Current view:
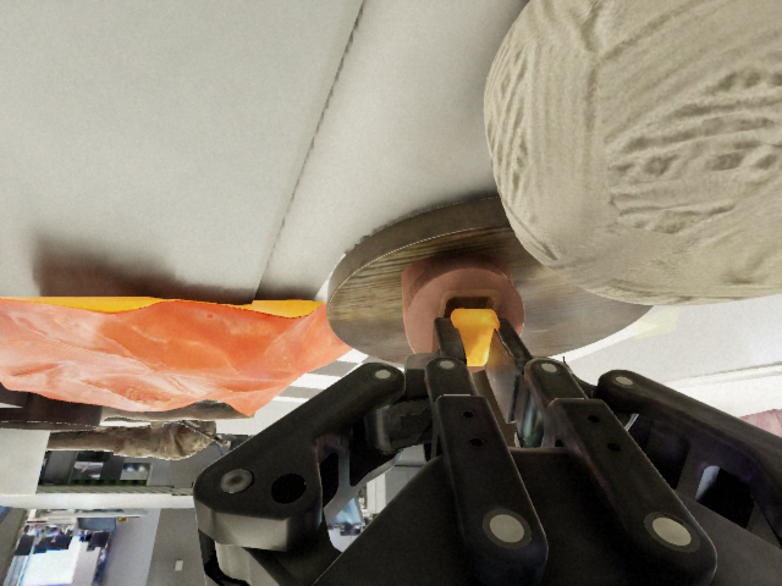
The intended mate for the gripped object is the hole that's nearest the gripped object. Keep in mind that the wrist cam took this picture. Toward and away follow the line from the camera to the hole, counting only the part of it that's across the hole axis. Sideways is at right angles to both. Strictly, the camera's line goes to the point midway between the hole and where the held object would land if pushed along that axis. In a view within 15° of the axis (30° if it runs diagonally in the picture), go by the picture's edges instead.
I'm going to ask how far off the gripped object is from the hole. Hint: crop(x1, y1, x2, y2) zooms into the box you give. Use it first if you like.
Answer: crop(420, 250, 550, 380)
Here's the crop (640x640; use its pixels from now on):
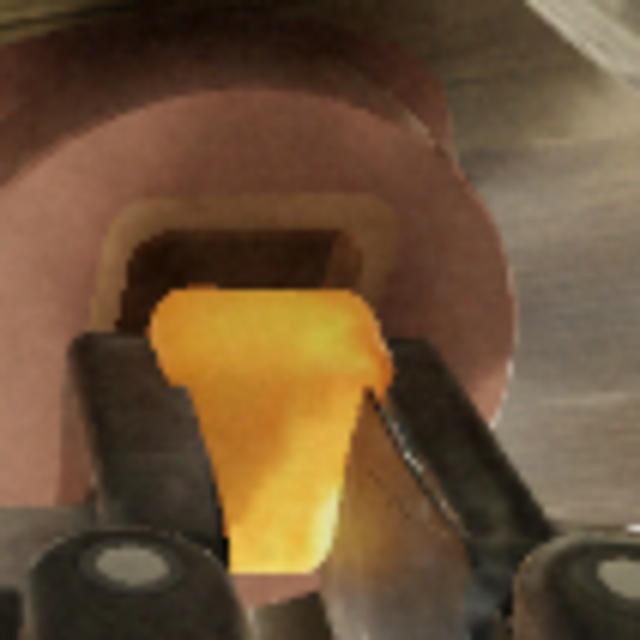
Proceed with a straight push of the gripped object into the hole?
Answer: No. Swing the gripped object's tail end 8.7 degrees right and 7.7 degrees to the near side, pivoting on its leading end. Then guide it straight in.
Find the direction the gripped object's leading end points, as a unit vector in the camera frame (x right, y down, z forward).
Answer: [0.02, -0.56, 0.83]
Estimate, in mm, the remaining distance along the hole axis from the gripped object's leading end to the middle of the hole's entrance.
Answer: 3.6 mm
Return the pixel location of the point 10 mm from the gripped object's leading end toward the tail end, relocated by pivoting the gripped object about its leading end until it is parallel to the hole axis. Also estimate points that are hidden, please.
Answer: (265, 447)
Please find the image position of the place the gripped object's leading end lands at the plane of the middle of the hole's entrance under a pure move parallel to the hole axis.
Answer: (225, 363)
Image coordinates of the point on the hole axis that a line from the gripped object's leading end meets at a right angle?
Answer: (234, 385)
